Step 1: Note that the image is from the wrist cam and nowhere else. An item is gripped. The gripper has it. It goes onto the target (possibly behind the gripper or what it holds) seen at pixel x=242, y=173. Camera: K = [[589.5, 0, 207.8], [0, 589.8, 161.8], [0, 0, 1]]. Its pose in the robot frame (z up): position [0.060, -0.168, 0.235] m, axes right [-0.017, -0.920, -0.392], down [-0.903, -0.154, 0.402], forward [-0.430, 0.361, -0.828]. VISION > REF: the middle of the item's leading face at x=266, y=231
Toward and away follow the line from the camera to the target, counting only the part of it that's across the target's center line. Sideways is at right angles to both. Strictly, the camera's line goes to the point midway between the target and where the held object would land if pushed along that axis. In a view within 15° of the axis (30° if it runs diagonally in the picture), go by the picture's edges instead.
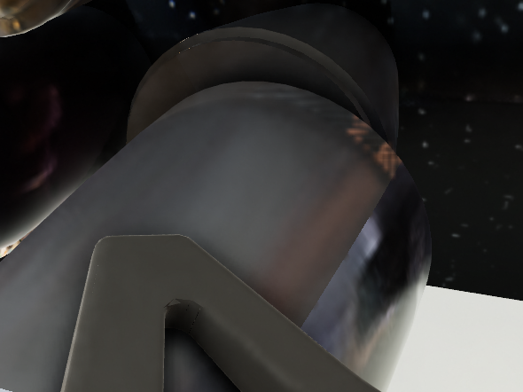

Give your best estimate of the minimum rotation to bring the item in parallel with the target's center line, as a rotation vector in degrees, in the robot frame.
[2, 0, 0]

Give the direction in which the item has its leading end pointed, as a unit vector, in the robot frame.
[0.00, -0.04, -1.00]

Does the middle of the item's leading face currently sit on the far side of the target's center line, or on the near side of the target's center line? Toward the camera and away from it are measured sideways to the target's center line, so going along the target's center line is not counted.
far side

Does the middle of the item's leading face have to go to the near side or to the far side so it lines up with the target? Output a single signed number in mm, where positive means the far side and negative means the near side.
-4.5

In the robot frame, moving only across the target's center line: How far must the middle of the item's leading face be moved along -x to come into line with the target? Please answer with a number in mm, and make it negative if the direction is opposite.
-11.3

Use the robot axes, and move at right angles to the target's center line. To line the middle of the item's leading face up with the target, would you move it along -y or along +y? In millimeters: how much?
+y, 10.7 mm

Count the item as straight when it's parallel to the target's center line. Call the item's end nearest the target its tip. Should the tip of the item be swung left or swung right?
It should be swung left.

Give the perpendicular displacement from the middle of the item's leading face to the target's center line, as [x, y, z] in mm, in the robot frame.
[11.3, 10.7, 0.0]

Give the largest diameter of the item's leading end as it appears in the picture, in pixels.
318 px

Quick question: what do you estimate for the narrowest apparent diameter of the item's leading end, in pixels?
254 px

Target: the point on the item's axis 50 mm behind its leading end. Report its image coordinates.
x=182, y=350

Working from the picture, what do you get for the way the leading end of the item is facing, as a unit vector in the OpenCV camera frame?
[0.43, -0.39, 0.82]

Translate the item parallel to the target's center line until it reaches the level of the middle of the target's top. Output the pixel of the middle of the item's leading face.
x=277, y=214

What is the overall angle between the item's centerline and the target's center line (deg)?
2°
